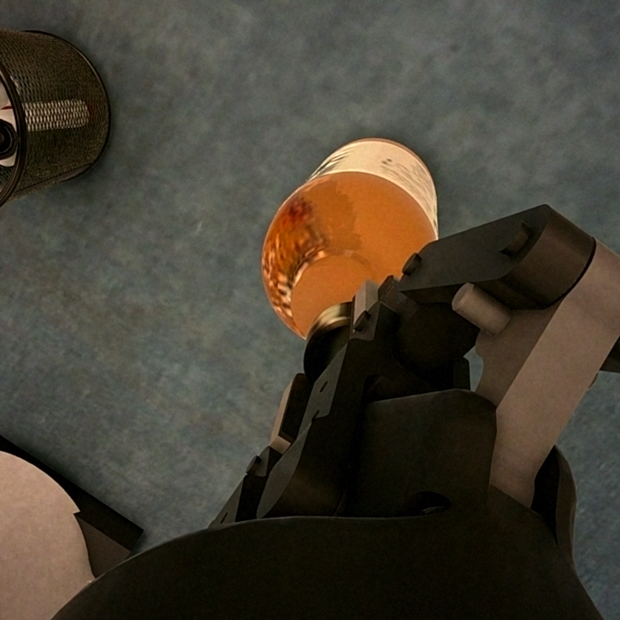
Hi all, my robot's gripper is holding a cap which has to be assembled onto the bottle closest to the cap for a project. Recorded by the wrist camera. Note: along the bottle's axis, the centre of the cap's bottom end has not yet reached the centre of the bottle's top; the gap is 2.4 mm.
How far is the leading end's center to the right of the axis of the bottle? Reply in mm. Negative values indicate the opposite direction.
10

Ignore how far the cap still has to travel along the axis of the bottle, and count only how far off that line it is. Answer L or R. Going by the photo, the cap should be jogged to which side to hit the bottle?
L

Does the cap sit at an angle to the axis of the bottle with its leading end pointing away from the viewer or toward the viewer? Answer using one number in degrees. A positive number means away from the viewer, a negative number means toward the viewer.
2.2

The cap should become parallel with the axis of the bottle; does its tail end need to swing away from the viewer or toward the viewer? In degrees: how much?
Away, 2.2°

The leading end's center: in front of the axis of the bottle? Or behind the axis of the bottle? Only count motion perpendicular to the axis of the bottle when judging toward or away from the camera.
Behind

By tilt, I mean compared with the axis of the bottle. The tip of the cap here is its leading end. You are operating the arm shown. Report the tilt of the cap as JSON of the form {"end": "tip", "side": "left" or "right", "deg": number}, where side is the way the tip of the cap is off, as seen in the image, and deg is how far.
{"end": "tip", "side": "left", "deg": 6.8}

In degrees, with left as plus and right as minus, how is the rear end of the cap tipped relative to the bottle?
-6.8°
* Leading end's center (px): (354, 346)
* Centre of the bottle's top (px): (331, 307)
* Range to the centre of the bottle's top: 20.2 cm
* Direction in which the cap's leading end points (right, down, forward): [0.04, -0.34, 0.94]
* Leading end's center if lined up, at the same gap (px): (330, 310)
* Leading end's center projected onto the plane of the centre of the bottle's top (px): (355, 343)
